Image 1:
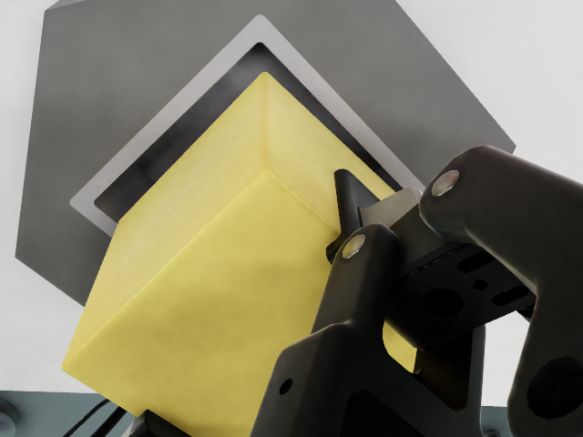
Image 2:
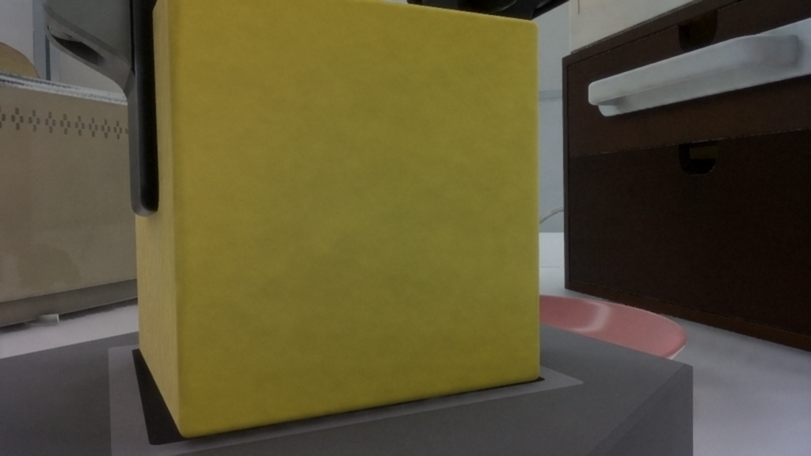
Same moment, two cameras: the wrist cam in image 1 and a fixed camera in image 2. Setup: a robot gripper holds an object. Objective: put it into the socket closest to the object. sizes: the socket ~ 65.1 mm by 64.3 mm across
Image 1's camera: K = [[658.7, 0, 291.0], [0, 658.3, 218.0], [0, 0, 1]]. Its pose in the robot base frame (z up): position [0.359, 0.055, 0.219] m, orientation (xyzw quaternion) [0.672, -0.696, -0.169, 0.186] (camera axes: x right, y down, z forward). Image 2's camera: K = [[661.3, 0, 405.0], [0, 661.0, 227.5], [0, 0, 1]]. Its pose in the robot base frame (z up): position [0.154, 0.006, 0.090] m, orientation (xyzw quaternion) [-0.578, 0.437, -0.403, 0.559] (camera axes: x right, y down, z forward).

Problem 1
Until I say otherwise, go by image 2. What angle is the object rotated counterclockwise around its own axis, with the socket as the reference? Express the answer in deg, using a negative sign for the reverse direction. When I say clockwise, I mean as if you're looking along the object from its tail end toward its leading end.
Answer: 2.4
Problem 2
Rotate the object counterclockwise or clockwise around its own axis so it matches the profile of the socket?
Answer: Clockwise
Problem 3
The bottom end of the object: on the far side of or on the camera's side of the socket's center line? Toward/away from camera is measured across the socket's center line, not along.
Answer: Camera's side
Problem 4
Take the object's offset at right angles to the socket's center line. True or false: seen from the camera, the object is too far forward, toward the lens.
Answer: True
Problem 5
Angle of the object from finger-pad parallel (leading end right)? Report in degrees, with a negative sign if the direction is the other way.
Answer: 0.2
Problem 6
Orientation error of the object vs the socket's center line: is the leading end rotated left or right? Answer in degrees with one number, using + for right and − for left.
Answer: -0.6
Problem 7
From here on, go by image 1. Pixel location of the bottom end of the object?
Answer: [268, 216]
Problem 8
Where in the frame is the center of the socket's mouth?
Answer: [257, 204]
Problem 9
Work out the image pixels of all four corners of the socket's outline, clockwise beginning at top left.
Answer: [91, 203], [259, 39], [419, 205], [255, 333]
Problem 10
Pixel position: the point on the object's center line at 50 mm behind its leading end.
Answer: [269, 326]
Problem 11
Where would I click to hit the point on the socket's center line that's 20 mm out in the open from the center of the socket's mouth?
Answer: [256, 241]
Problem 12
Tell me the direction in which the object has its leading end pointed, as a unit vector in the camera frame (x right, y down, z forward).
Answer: [-0.04, -0.48, 0.88]
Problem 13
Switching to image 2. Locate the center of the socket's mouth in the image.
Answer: [314, 362]
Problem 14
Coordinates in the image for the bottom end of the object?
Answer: [320, 365]
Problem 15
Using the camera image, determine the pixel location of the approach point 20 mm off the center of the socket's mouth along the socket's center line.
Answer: [311, 262]
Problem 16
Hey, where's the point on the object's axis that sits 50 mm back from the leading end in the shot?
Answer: [315, 103]
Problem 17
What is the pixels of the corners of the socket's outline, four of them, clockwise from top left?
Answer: [131, 349], [398, 320], [548, 380], [149, 446]
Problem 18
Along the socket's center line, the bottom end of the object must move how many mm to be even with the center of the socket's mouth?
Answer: 1 mm
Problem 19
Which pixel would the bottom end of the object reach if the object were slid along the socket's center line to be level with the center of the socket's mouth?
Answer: [320, 368]
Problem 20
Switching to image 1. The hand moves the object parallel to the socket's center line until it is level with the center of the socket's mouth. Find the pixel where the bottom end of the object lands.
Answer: [268, 215]
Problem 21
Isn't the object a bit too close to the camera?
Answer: No
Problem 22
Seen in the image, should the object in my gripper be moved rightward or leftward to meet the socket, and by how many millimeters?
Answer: Leftward, 3 mm
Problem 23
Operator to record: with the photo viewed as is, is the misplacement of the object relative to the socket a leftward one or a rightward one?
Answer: Rightward
